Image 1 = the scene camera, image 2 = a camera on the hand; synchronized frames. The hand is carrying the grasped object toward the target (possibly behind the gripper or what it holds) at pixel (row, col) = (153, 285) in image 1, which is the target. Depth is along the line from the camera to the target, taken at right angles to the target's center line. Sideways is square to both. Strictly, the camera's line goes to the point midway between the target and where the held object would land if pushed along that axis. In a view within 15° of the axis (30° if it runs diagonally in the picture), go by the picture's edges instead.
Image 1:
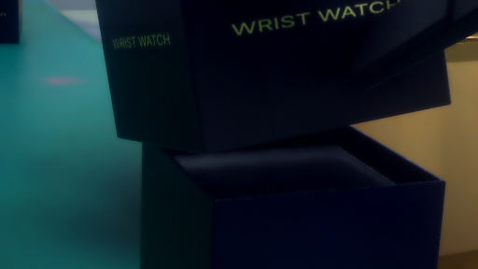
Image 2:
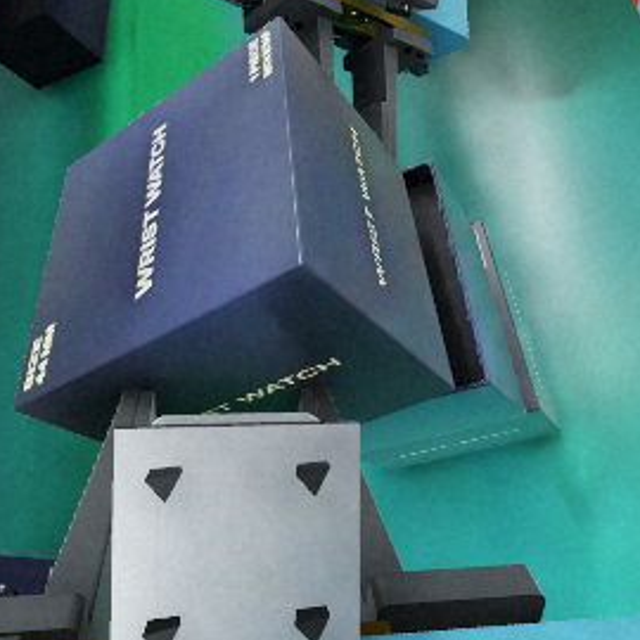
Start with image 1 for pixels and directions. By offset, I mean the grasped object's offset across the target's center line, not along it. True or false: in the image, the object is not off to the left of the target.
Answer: False
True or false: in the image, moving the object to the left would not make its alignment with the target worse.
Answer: False
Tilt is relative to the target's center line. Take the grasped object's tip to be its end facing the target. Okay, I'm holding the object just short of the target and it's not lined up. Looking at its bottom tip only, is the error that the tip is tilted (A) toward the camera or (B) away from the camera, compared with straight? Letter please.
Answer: A
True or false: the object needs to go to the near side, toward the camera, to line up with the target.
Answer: False
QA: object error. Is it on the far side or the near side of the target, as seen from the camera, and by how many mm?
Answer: Near side, 11.8 mm
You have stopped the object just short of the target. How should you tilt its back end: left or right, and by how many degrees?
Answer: Right, 11°
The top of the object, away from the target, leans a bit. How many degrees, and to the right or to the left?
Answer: 11° to the left
